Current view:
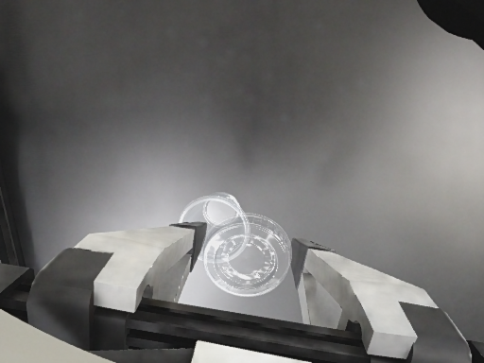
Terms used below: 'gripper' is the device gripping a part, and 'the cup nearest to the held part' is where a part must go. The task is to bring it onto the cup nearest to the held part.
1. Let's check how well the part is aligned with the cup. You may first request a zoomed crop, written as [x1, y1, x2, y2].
[120, 100, 380, 360]
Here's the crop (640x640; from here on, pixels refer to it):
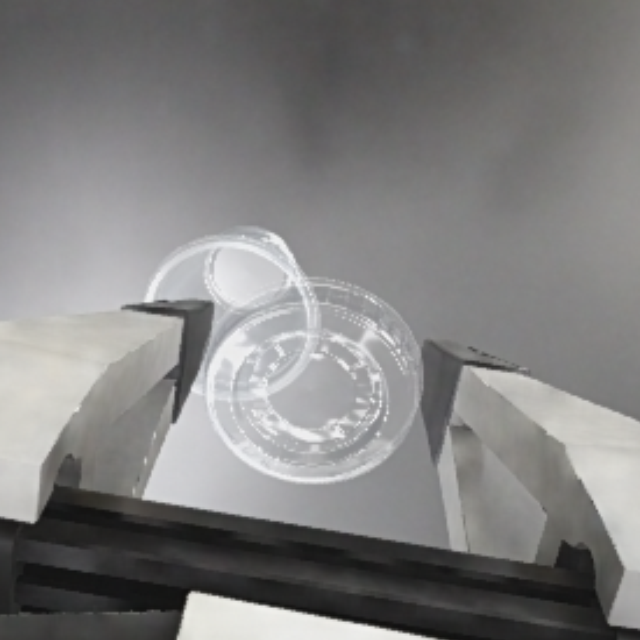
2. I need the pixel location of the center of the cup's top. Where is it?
(229, 322)
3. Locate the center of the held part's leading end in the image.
(311, 378)
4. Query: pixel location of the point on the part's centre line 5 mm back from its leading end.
(310, 392)
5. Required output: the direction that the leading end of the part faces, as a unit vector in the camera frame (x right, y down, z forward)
[0.06, -0.34, 0.94]
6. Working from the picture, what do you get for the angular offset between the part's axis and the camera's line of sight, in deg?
33°
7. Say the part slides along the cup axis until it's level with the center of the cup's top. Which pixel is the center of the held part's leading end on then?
(316, 333)
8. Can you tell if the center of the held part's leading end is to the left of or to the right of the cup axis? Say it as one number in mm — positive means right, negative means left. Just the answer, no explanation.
20.8
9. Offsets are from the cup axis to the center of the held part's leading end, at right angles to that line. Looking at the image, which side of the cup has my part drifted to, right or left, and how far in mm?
Right, 20.8 mm
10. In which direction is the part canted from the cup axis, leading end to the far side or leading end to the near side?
near side
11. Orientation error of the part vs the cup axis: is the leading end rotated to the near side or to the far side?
near side
